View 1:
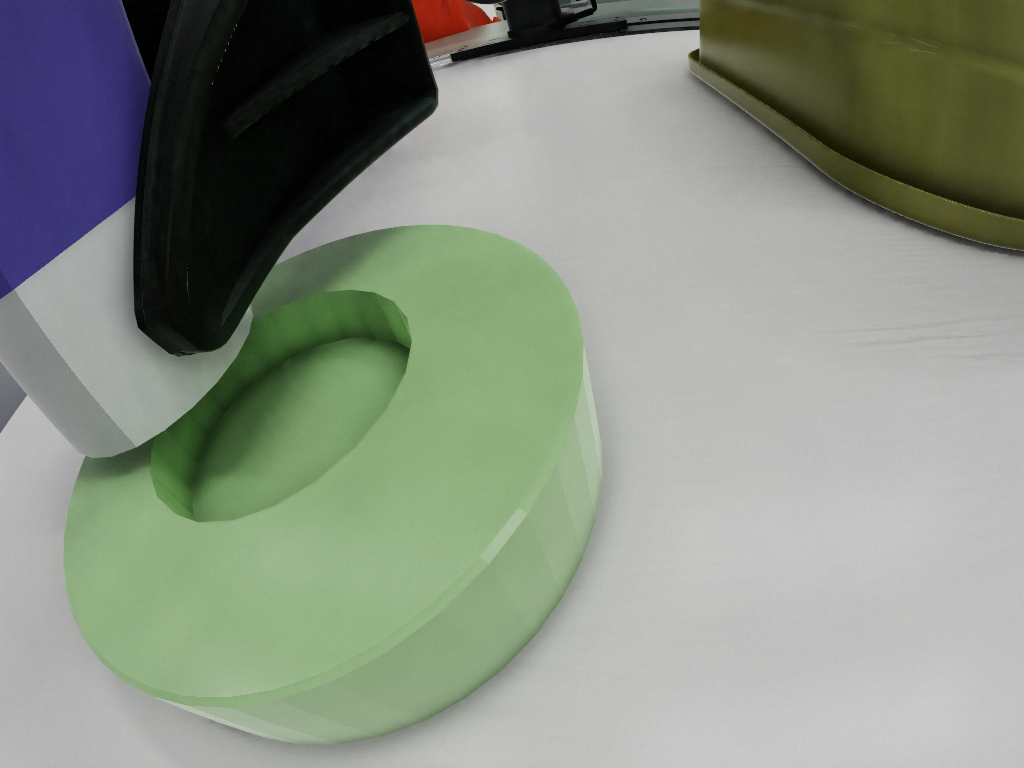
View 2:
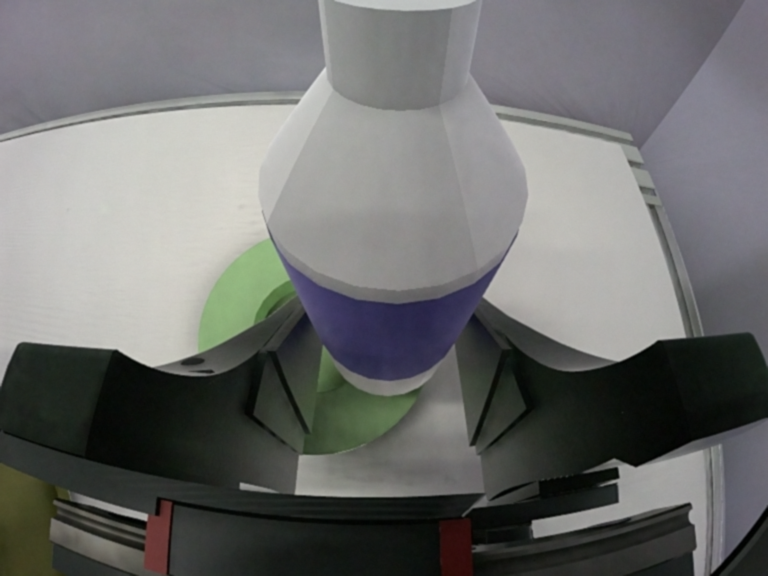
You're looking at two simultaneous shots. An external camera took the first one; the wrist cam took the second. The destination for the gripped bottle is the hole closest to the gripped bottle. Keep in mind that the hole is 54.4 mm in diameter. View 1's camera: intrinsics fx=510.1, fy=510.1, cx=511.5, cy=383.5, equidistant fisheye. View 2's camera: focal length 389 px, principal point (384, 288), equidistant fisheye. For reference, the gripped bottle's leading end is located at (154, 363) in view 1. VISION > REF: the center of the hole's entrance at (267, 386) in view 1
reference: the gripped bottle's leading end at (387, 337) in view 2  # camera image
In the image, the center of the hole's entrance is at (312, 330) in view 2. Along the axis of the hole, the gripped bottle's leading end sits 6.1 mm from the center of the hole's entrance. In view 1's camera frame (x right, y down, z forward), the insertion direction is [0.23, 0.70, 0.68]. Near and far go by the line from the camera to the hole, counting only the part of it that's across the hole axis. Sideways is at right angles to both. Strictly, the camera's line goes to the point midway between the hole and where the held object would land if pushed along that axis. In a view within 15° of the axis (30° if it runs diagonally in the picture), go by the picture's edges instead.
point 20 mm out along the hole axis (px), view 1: (206, 296)
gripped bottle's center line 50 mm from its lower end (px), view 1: (31, 156)
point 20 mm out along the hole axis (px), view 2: (307, 315)
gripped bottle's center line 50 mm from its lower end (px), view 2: (389, 288)
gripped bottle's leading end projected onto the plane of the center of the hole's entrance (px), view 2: (386, 341)
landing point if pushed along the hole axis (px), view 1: (170, 384)
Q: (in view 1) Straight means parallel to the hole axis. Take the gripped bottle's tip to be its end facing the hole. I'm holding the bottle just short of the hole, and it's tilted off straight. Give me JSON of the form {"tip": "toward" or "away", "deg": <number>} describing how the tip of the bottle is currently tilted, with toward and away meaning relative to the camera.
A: {"tip": "away", "deg": 3.6}
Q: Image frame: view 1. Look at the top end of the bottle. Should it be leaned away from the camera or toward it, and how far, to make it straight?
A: Away from the camera, 3.6 degrees
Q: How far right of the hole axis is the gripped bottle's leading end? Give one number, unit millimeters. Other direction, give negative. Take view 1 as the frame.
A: -14.8
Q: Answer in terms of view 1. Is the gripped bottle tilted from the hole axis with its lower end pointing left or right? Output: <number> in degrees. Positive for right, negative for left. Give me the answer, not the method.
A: -2.1
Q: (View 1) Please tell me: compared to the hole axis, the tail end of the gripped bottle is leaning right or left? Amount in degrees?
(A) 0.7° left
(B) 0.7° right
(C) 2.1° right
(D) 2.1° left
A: C
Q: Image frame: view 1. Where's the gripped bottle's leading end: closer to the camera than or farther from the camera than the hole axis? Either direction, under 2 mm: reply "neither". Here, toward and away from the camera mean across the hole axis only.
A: farther
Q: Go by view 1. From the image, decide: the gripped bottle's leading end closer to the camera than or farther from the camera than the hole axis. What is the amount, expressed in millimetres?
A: farther, 28.9 mm
